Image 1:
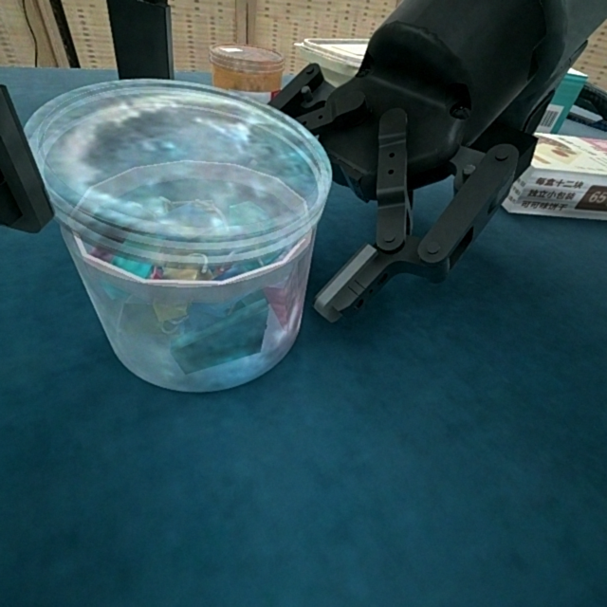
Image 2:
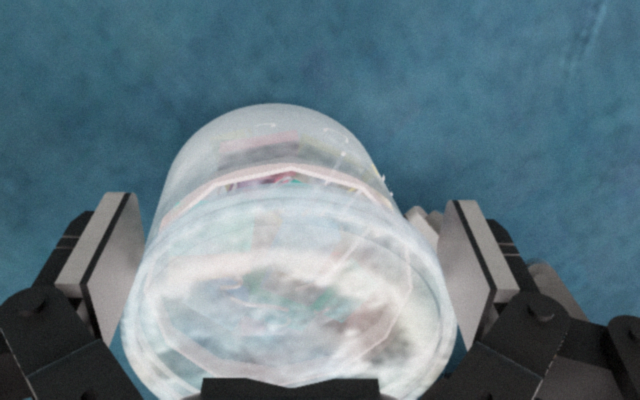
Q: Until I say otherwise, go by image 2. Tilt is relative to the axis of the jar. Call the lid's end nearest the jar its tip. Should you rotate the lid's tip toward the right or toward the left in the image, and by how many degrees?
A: Toward the left, 6°
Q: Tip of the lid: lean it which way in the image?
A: Left
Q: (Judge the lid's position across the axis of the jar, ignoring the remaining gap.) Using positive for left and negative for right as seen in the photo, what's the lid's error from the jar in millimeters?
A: -1.8 mm
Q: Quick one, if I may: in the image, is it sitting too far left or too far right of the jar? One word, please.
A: right
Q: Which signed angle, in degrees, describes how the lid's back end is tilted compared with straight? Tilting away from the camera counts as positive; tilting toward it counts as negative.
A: +6°
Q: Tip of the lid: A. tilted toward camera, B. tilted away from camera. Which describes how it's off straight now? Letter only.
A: A
